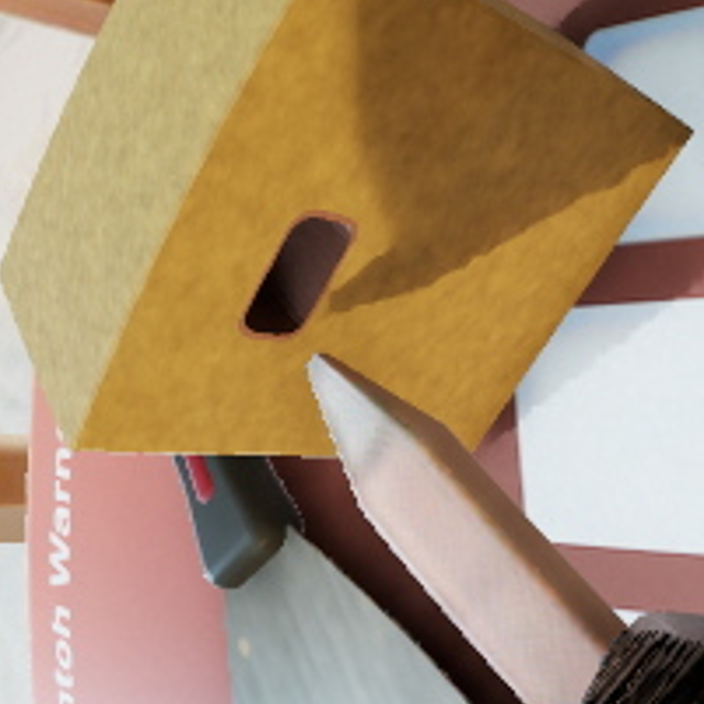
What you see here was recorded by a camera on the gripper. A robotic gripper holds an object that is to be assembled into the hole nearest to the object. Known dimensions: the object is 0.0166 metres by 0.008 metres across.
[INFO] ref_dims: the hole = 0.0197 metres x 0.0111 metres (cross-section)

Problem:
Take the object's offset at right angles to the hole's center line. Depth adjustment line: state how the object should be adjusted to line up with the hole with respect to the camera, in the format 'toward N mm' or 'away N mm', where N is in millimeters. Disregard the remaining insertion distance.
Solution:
toward 8 mm

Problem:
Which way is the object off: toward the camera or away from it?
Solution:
Away from the camera, 8 mm.

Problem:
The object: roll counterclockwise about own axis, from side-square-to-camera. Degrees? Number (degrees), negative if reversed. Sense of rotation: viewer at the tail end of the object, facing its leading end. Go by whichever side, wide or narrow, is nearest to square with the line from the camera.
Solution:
35

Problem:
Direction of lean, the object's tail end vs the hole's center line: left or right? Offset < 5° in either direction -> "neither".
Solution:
neither

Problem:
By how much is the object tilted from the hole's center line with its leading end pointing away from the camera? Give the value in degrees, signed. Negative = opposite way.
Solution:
-9

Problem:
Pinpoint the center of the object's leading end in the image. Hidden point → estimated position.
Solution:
[313, 358]

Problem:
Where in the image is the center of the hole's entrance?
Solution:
[297, 278]

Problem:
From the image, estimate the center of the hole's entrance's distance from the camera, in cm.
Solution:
13.7 cm

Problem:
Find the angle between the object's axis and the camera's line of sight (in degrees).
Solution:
61

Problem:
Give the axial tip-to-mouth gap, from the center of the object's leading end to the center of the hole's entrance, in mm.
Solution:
7

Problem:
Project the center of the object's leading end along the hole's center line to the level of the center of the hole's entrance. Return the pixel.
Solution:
[292, 329]
